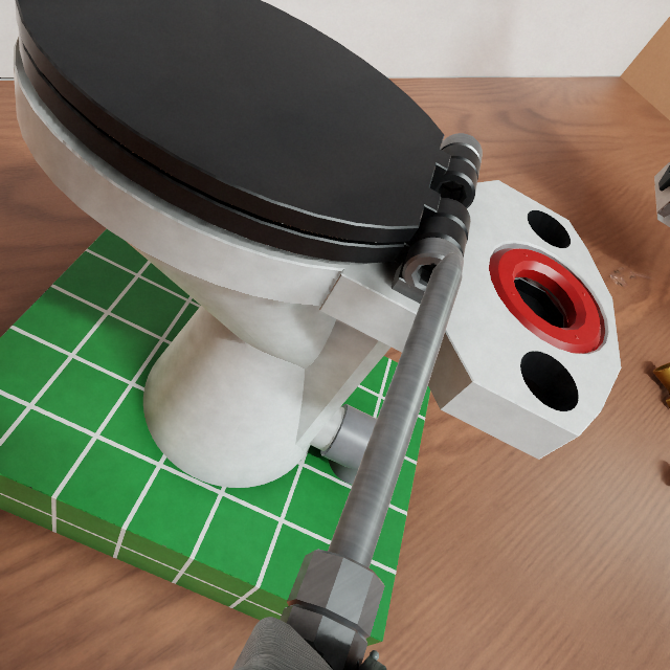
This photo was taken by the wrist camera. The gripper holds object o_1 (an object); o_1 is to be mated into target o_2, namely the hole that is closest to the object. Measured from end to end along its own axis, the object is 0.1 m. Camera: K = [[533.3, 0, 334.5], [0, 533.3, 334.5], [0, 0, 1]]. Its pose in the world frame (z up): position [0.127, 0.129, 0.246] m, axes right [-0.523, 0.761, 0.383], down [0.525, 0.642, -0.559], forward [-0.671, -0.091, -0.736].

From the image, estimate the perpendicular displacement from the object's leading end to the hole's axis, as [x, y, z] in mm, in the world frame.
[0.0, -0.2, -10.1]
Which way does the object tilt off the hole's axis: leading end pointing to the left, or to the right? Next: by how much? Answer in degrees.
Right, 5°
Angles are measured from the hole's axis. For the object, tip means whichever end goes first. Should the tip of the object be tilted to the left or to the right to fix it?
The tip should be tilted to the left.
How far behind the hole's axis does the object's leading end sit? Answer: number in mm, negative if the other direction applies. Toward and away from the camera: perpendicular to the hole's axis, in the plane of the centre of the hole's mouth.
-9.3
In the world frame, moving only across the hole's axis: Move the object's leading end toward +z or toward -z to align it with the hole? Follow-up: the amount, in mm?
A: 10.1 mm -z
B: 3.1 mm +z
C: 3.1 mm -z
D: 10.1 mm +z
A
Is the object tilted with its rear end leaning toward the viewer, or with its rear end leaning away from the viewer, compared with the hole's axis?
Away
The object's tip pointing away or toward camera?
toward
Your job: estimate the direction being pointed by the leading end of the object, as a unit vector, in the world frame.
[-0.96, -0.25, 0.11]
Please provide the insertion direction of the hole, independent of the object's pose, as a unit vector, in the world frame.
[-0.95, -0.31, 0.01]
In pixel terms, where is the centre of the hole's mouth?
[450, 194]
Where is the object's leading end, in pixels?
[453, 256]
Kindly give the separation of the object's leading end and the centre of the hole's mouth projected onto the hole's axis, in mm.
38.3 mm
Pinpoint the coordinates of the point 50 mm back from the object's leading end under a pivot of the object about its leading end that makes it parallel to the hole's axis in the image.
[411, 466]
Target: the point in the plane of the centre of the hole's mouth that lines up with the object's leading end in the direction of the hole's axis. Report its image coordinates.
[472, 164]
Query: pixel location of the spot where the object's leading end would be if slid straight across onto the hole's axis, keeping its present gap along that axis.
[428, 286]
